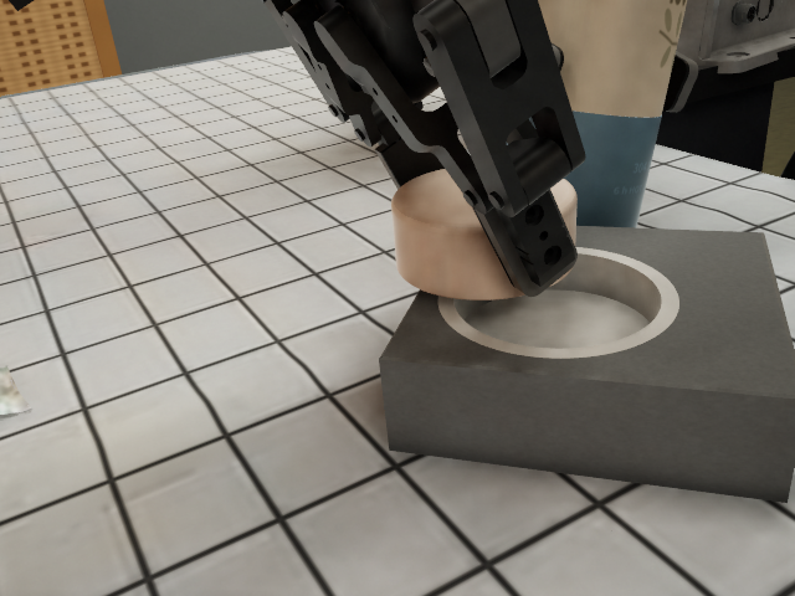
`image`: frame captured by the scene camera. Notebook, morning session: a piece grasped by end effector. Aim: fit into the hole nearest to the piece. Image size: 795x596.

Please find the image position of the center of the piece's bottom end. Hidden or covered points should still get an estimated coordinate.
(484, 259)

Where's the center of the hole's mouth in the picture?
(555, 294)

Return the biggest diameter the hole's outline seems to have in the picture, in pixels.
208

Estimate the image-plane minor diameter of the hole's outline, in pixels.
96

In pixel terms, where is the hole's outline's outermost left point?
(454, 296)

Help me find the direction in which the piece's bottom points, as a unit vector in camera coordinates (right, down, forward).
[0.08, 0.88, 0.46]

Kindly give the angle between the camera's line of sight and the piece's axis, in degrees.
65

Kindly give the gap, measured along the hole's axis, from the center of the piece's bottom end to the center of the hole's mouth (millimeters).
2

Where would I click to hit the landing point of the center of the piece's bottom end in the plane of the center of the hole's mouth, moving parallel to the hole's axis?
(484, 264)

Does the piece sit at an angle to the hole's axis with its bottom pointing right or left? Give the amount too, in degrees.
1° left

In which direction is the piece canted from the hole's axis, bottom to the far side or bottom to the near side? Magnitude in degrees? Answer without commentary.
0°

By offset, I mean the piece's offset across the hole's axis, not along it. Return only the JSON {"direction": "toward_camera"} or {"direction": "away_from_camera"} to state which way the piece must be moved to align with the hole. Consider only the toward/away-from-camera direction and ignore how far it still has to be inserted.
{"direction": "toward_camera"}

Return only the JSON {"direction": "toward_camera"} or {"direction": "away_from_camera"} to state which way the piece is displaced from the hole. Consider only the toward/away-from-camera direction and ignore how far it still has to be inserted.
{"direction": "away_from_camera"}

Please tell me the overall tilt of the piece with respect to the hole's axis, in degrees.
1
